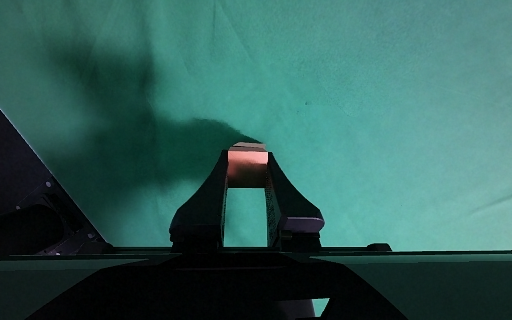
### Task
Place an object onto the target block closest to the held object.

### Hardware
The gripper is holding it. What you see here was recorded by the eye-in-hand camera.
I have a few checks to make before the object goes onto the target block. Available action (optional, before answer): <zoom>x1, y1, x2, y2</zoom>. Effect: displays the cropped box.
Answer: <zoom>200, 110, 300, 210</zoom>
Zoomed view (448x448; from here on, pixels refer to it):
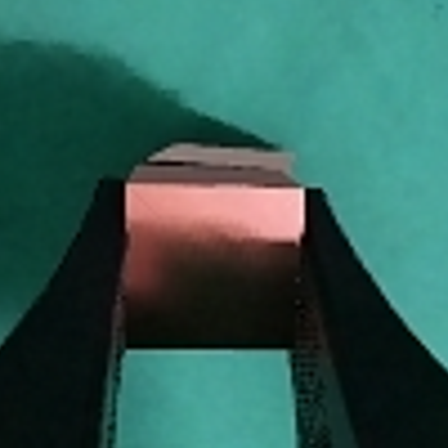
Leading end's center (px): (207, 235)
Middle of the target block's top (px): (210, 230)
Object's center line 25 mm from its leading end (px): (212, 263)
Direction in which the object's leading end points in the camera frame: [-0.10, -0.19, 0.98]
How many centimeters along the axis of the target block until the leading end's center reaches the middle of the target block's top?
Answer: Unclear at this size: probably 0.00 to 1.20 cm. A closer look would settle it.
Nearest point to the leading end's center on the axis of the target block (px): (206, 235)
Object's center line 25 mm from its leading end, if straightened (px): (180, 267)
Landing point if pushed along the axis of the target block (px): (210, 230)
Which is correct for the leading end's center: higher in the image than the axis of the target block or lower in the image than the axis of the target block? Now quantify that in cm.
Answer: 0.00 cm
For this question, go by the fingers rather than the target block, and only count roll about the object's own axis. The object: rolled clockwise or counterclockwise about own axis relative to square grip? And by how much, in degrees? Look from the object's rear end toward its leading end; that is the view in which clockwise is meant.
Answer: Counterclockwise, 1°
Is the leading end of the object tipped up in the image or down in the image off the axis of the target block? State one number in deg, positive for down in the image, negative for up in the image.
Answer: 2
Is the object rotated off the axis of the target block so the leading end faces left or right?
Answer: Left
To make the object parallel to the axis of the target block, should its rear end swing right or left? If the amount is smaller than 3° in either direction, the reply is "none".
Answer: Left
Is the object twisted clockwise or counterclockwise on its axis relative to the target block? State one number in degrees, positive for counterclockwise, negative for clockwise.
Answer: 1
